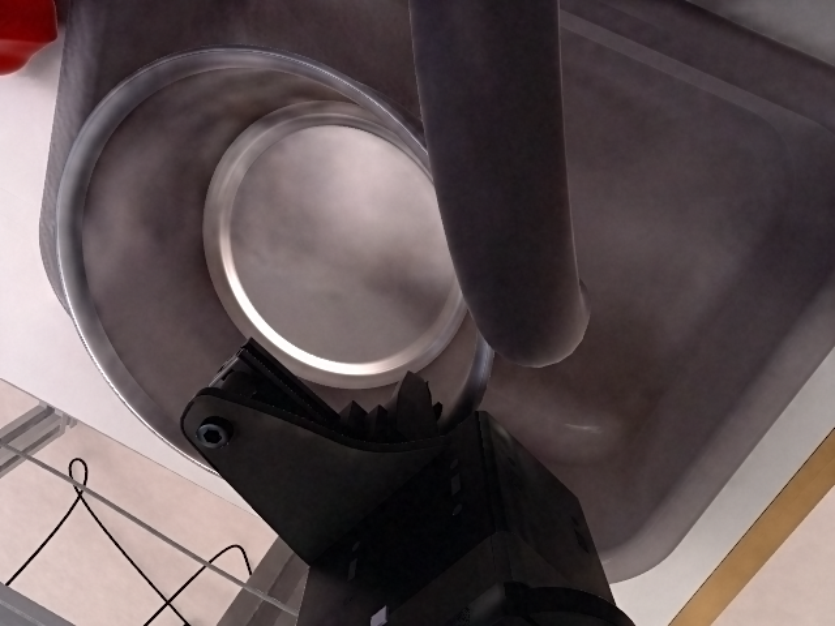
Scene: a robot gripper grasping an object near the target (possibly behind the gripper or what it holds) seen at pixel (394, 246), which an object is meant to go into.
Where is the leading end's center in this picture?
(338, 250)
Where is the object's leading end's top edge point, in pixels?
(335, 111)
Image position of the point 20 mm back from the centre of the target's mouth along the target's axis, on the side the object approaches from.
(372, 266)
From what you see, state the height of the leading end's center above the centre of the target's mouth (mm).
3.5 mm
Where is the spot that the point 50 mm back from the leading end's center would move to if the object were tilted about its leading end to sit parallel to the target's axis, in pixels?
(262, 307)
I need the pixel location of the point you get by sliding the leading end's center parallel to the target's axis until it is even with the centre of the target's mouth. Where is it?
(342, 247)
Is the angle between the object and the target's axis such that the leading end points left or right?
right
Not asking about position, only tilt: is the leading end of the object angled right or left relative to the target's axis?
right
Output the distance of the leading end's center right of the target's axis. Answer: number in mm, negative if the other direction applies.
-16.8
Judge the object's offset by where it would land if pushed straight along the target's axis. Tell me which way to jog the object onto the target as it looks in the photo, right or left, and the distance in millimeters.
Right, 16.8 millimeters
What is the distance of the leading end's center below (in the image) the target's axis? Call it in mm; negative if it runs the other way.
1.5
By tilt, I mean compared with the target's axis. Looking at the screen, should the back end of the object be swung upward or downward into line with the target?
downward
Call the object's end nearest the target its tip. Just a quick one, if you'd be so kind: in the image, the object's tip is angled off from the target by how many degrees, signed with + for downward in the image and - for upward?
+3.2°
